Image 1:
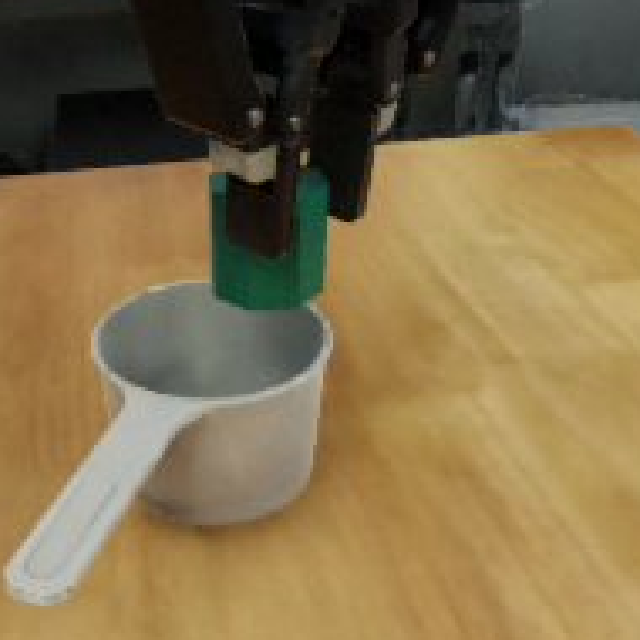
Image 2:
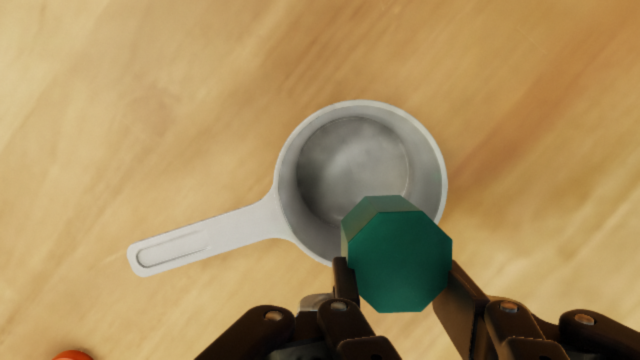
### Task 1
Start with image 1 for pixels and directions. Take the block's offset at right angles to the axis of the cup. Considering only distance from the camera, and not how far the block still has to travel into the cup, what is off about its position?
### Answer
It is too close to the camera
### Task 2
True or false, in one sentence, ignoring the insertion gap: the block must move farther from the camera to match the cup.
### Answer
True, it must move farther from the camera.
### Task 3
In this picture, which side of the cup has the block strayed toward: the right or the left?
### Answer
It has strayed toward the right.
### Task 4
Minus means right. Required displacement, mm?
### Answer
20 mm
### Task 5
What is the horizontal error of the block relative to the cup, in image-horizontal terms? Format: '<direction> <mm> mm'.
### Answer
right 20 mm
